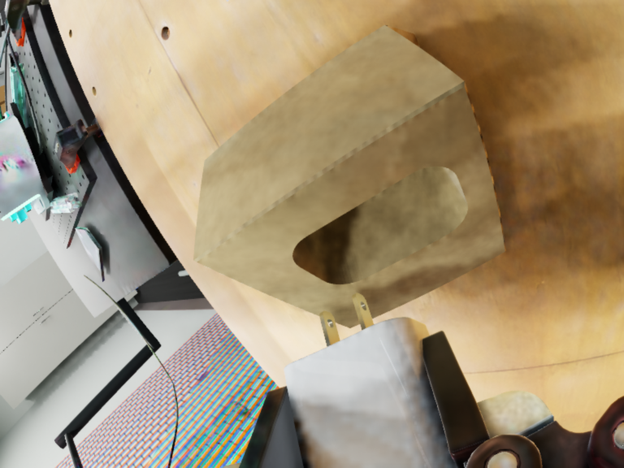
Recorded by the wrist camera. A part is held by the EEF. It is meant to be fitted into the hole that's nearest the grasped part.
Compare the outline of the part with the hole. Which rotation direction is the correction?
Clockwise
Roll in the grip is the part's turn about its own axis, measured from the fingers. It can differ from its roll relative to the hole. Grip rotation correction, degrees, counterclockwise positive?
-12.5°
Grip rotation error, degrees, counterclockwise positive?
+12.5°
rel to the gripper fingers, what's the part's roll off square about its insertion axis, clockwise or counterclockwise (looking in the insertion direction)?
counterclockwise
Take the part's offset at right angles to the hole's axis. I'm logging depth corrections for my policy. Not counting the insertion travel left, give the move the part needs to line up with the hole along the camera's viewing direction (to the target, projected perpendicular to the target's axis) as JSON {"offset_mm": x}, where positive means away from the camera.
{"offset_mm": -26.9}
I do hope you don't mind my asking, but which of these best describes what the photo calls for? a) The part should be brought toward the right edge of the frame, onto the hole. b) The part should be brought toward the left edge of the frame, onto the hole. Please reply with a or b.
a
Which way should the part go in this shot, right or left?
It should go right.
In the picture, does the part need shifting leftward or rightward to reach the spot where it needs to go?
It needs shifting rightward.
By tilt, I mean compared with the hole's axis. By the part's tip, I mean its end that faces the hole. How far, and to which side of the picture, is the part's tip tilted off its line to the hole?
2.3° to the left
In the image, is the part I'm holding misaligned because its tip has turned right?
No
